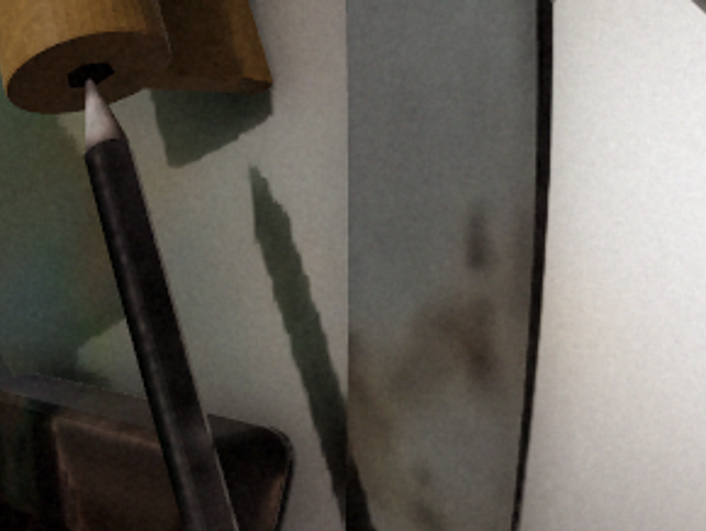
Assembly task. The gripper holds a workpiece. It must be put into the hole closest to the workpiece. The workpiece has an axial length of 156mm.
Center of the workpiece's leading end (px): (89, 80)
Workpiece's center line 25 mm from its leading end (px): (127, 226)
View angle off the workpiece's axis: 59 deg
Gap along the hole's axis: 6 mm
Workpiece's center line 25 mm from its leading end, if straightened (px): (126, 231)
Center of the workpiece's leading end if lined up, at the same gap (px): (96, 105)
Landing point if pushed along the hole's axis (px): (81, 48)

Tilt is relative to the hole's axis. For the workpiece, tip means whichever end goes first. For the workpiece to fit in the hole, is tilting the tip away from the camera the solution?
No

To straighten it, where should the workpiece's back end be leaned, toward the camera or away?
It should be leaned away from the camera.

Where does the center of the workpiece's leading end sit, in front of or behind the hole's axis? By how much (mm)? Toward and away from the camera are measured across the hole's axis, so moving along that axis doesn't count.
In front, 9 mm

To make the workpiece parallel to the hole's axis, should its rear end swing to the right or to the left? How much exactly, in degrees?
Left, 1 deg
